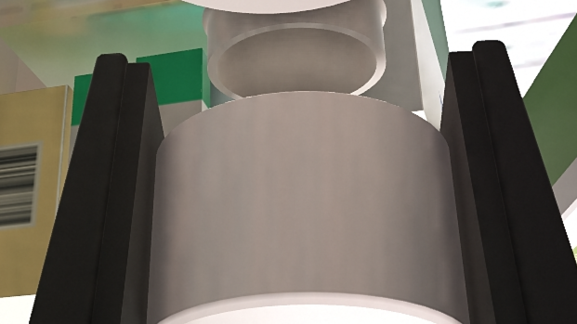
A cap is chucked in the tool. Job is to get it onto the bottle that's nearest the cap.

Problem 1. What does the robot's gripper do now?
Tilt the cap's tail end 3.6° further from the camera, pivoting on its leading end. Then slide it straight on.
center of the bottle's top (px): (296, 69)
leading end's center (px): (301, 165)
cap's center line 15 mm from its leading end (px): (304, 268)
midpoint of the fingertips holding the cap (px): (299, 108)
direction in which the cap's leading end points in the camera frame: [0.02, -0.84, 0.55]
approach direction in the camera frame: [0.00, -0.87, 0.50]
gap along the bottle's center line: 15.3 mm
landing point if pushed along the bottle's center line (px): (296, 68)
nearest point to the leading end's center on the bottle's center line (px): (300, 165)
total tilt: 3.7°
